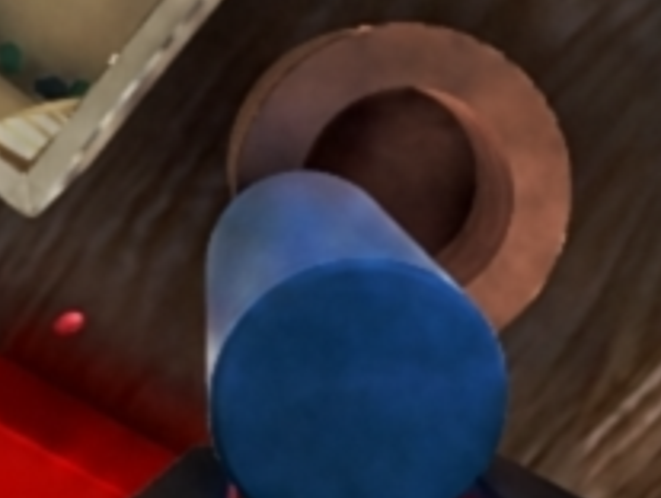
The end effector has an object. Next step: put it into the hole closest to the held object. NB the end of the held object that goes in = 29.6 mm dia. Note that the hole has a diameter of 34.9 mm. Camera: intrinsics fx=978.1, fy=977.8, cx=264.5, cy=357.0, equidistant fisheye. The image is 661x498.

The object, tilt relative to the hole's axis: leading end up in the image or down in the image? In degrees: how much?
up, 1°

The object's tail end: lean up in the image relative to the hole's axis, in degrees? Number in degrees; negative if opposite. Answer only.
-1

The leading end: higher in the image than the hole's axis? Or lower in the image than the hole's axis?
lower

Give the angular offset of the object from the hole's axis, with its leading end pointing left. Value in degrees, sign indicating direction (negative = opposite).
0

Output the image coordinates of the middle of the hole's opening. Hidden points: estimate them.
(408, 198)

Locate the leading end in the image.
(302, 265)

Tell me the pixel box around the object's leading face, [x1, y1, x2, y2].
[206, 170, 396, 356]

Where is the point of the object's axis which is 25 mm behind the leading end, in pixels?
(321, 309)

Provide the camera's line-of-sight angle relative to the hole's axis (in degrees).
14°

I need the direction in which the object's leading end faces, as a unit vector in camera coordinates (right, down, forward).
[-0.06, -0.32, 0.95]

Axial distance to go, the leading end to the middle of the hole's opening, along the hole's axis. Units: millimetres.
Can't tell exactly from nearly end-on: about 0 to 16 mm. A look from the side would settle it.

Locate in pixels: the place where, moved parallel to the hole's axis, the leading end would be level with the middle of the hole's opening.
(300, 260)

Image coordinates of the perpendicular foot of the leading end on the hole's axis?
(413, 201)
